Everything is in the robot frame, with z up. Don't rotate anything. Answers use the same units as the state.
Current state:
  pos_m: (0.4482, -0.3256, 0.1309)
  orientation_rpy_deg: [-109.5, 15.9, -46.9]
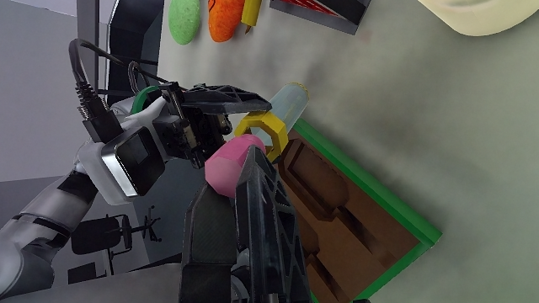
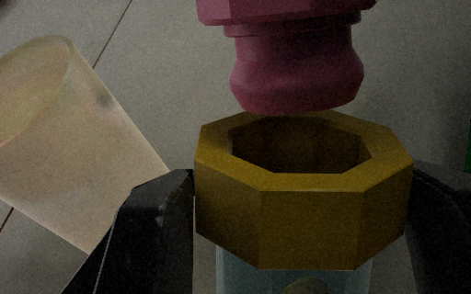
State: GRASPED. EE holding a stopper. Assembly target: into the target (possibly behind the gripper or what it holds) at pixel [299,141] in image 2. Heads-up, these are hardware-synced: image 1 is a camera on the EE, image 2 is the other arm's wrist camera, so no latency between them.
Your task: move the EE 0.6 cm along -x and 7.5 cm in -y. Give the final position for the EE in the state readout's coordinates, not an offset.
(0.4422, -0.4006, 0.1309)
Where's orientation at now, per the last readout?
[-109.5, 15.9, -46.9]
